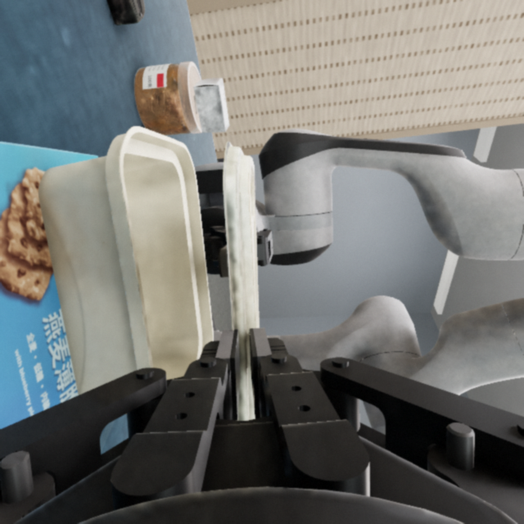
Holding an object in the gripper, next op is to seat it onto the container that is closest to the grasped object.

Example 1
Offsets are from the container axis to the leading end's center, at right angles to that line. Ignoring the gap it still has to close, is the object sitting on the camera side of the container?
Yes
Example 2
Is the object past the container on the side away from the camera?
No
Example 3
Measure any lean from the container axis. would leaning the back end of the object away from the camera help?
no
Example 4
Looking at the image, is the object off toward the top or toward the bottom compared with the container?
It's off toward the bottom of the image.
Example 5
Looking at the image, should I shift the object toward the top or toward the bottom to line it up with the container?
Shift it toward the top of the image.
